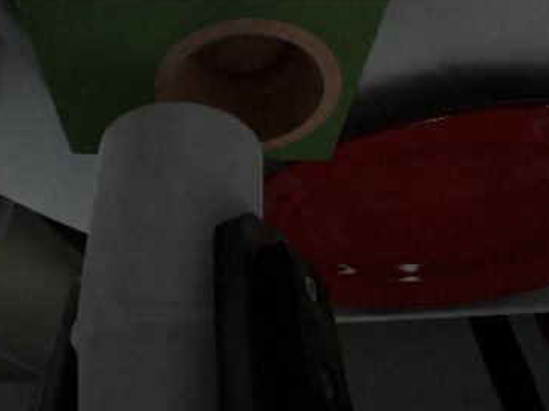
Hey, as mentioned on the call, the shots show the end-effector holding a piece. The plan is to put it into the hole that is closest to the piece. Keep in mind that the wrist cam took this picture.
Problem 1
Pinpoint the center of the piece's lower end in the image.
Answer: (180, 157)
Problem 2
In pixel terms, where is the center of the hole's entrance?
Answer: (245, 95)
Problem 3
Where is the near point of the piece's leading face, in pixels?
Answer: (176, 100)
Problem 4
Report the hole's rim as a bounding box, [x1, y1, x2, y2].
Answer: [170, 33, 323, 143]
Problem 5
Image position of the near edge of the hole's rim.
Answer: (250, 33)
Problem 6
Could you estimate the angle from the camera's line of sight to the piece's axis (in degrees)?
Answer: 52.7 degrees
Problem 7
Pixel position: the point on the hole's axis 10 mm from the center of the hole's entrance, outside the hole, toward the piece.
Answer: (246, 119)
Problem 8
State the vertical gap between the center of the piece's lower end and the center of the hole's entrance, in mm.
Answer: 22.3 mm
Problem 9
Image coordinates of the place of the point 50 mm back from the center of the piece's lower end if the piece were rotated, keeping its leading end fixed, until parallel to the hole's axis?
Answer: (164, 354)
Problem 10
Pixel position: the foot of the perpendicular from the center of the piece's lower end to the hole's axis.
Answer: (248, 153)
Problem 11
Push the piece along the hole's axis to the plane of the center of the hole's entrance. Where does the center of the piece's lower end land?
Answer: (185, 101)
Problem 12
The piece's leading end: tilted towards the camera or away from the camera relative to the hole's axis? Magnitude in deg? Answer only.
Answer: away, 0.5 degrees
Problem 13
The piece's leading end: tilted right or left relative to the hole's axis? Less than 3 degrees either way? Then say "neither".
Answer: neither
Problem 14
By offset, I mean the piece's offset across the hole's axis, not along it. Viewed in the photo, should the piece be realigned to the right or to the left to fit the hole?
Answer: Right
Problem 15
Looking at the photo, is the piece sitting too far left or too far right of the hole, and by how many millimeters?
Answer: Too far left, 18.6 mm
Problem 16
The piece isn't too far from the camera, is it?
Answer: Yes, it is.
